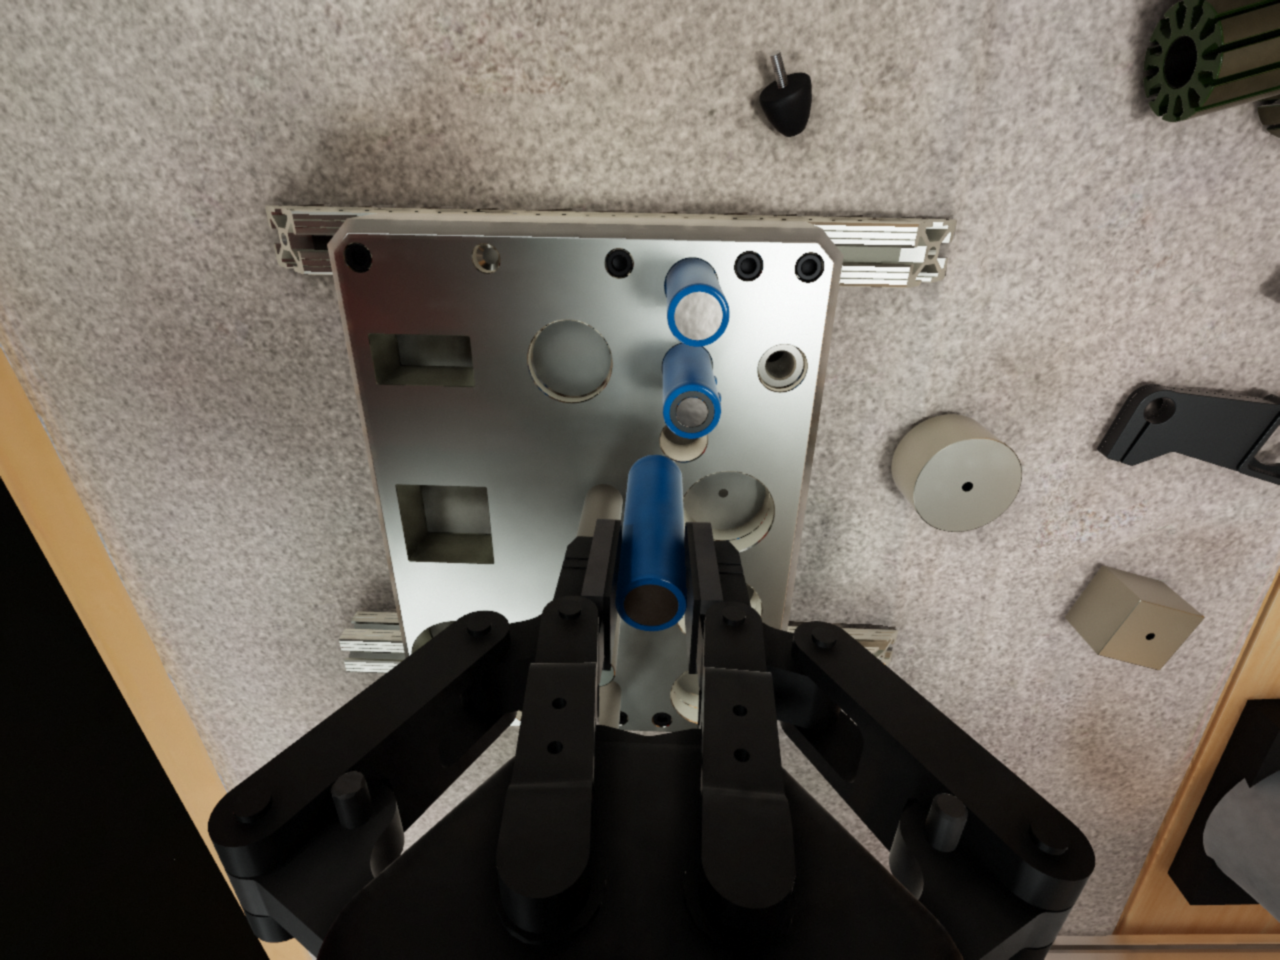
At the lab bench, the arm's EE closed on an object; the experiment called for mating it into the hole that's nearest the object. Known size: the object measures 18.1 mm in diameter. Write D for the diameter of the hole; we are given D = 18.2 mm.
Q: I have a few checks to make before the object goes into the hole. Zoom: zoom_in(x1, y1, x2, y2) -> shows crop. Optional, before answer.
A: zoom_in(490, 350, 770, 630)
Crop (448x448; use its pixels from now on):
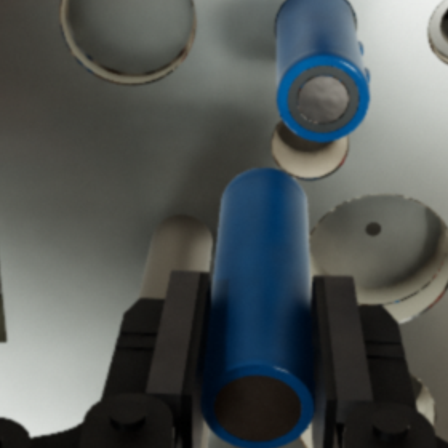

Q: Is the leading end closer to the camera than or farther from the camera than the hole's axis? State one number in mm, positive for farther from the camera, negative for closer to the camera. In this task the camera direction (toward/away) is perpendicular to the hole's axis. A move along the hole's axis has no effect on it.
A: -4

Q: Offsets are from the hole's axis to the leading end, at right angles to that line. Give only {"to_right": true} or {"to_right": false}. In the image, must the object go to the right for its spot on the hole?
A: {"to_right": true}

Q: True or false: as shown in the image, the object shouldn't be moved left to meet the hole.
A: True

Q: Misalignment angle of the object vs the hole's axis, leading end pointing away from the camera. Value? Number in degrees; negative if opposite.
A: -4

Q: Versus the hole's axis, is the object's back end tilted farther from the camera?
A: Yes

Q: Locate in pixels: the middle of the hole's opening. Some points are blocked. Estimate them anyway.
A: (309, 144)

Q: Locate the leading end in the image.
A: (264, 203)

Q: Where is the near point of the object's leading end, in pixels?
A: (262, 165)

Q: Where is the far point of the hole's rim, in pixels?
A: (310, 178)

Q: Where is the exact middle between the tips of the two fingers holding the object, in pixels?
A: (259, 340)

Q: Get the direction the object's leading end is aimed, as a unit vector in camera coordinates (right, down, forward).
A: [0.04, -0.51, 0.86]

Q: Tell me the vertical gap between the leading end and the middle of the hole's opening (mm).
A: 41

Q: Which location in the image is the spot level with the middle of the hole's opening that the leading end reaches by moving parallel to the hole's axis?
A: (265, 130)
